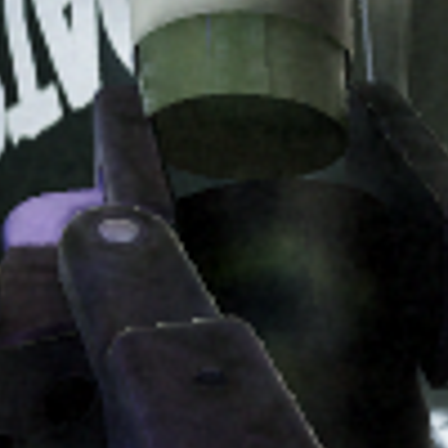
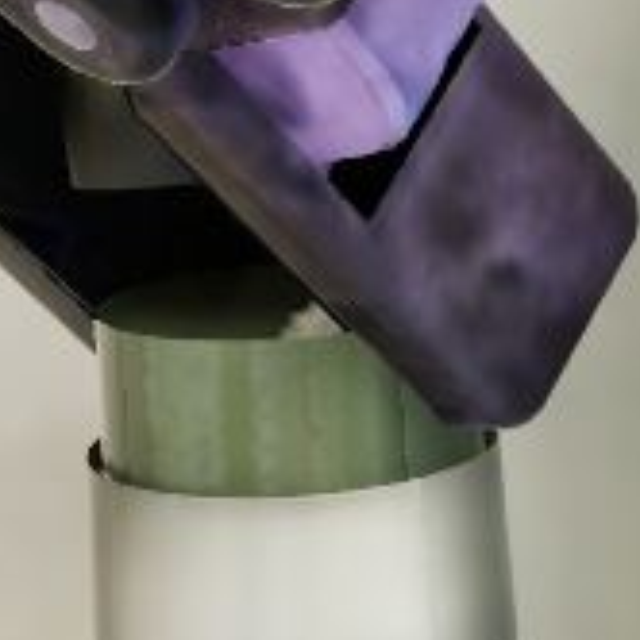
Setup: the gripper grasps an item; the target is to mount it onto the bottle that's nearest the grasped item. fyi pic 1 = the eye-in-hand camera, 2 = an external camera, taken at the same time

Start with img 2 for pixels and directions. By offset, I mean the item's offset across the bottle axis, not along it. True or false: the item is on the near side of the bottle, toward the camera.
False
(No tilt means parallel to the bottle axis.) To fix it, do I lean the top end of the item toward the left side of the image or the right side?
Right side
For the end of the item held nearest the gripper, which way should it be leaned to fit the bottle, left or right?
right
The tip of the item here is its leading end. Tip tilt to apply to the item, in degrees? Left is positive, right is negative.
+4°
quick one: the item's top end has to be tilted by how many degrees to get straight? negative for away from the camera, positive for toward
+4°
